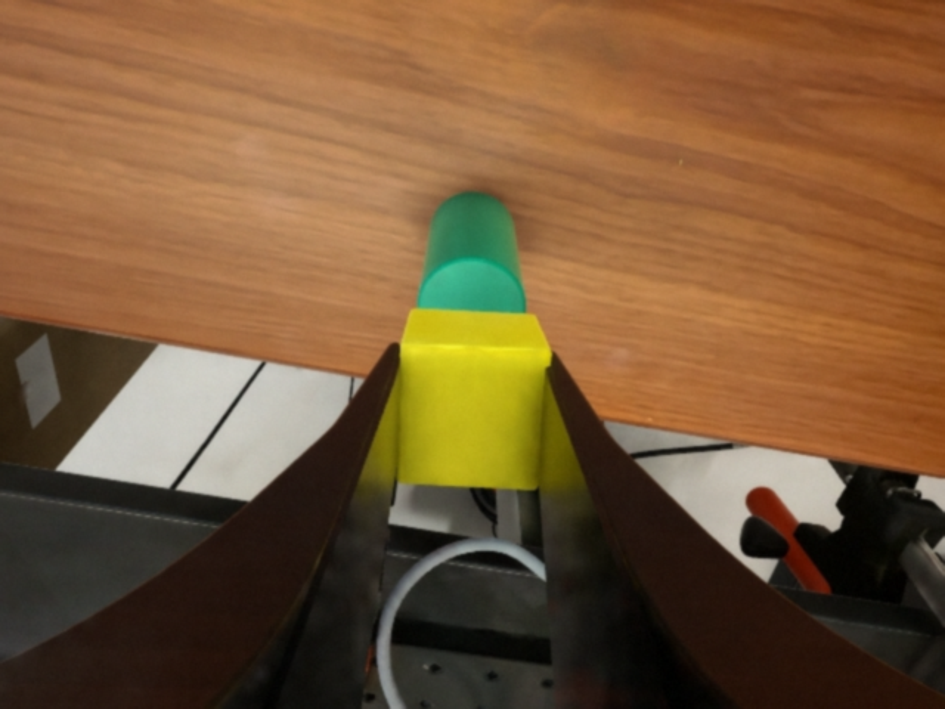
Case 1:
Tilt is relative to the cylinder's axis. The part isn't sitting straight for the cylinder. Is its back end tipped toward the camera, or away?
Toward

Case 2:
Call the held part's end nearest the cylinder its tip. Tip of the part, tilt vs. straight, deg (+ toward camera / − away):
-12°

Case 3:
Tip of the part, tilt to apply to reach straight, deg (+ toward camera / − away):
12°

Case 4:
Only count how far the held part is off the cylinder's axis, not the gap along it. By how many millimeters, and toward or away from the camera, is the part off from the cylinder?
2.4 mm away from the camera.

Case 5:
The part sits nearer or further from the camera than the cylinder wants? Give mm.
Further, 2.4 mm.

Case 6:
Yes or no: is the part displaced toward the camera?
No
